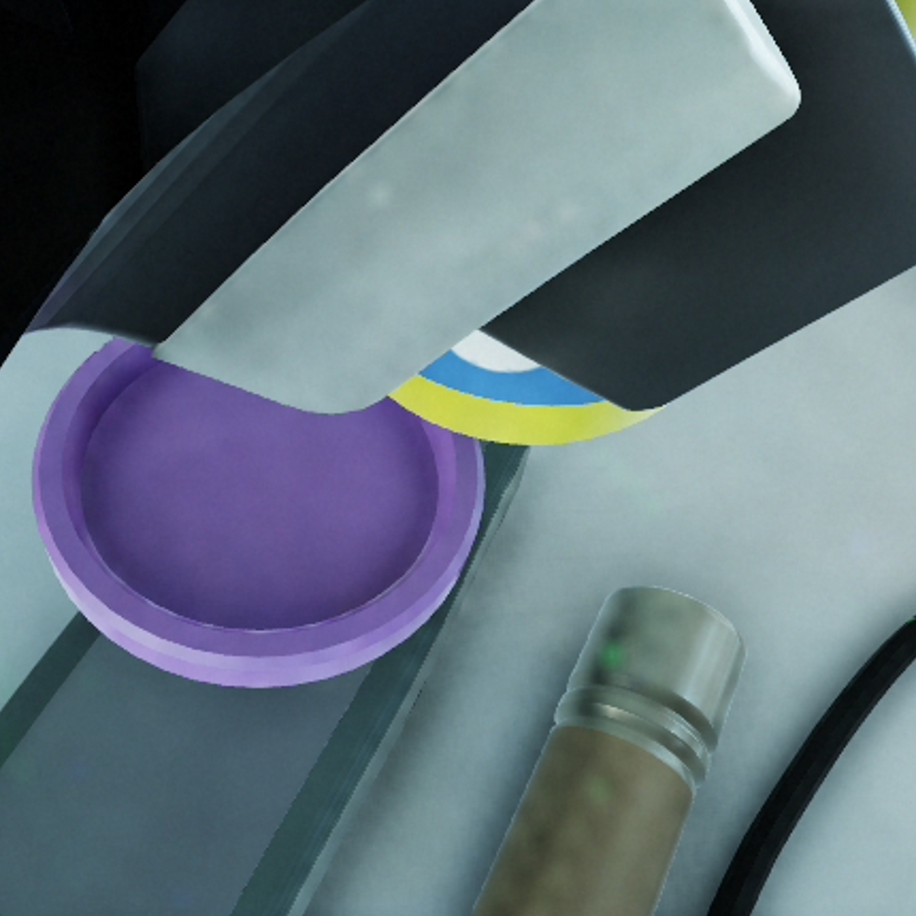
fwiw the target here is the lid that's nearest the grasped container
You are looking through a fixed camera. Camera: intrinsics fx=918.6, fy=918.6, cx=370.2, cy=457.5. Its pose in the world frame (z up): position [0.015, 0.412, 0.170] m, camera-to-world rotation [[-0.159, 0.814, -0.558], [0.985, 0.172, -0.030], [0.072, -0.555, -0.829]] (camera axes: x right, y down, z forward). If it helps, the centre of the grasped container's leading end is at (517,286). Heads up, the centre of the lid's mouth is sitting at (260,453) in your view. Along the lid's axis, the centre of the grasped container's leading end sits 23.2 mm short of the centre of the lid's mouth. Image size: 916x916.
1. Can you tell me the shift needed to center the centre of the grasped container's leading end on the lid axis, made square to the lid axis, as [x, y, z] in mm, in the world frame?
[9.2, -24.1, 0.0]
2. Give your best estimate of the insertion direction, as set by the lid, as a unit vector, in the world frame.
[0.00, 0.00, -1.00]
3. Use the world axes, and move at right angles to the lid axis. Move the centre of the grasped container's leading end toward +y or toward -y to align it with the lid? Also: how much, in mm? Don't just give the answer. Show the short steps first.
Move to the right ≈ -24.5 mm, along [-0.06, 1.00, 0.00]
Move away from the viewer ≈ -7.9 mm, along [-1.00, -0.06, 0.00]
y: -24.5 × 1.0 + -7.9 × -0.06 = -24.0 mm
Final answer: -y, 24.0 mm
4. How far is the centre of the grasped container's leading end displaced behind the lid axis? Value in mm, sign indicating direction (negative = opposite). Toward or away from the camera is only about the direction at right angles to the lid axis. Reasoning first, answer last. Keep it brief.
Bottom at (517,286), lid at (260,453)
Gap along the axis ≈ 23.2 mm
Pushed straight in, it lands at (477,425)
Its miss has a component of 55.3 px away from the viewer
Scale that way ≈ 7.04 px/mm
Offset = 55.3 / 7.04 = 7.9 mm
Final answer: +7.9
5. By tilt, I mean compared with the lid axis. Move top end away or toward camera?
away
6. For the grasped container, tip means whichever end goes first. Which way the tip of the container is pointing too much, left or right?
It points too much to the right.
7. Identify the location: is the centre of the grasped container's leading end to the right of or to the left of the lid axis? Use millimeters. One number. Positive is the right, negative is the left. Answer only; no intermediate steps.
+24.5
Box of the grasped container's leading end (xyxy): [325, 153, 717, 450]
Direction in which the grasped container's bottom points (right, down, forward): [0.03, 0.51, 0.86]
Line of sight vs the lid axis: 34 degrees
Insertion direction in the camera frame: [-0.07, 0.55, 0.83]
